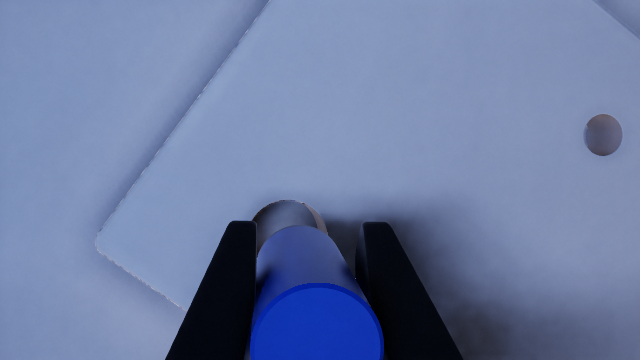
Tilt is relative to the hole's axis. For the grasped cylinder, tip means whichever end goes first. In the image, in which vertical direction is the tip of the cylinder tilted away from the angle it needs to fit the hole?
Up

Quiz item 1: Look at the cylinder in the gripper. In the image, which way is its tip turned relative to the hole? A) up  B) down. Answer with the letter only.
A

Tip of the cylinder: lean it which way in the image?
Left

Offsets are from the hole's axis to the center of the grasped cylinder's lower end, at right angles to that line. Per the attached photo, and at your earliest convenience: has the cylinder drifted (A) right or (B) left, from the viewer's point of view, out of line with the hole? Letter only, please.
A

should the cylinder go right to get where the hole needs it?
no

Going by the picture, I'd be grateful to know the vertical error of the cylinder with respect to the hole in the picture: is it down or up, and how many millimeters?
Down, 3 mm

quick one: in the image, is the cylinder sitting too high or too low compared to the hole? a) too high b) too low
b
